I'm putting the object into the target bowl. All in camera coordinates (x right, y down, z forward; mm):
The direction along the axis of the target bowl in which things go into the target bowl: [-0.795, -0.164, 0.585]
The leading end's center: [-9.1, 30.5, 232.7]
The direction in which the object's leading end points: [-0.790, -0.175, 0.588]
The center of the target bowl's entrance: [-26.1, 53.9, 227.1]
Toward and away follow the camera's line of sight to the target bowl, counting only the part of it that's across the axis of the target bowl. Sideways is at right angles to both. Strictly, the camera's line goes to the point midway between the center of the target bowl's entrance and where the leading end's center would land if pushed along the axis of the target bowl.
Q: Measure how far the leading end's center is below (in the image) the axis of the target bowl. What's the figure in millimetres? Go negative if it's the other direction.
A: -28.3

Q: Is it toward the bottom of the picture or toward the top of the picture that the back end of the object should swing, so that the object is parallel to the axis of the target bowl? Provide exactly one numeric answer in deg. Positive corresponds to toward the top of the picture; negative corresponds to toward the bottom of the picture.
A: 1

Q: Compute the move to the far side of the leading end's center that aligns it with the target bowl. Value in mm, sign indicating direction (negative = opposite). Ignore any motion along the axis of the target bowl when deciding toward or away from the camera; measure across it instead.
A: -4.9
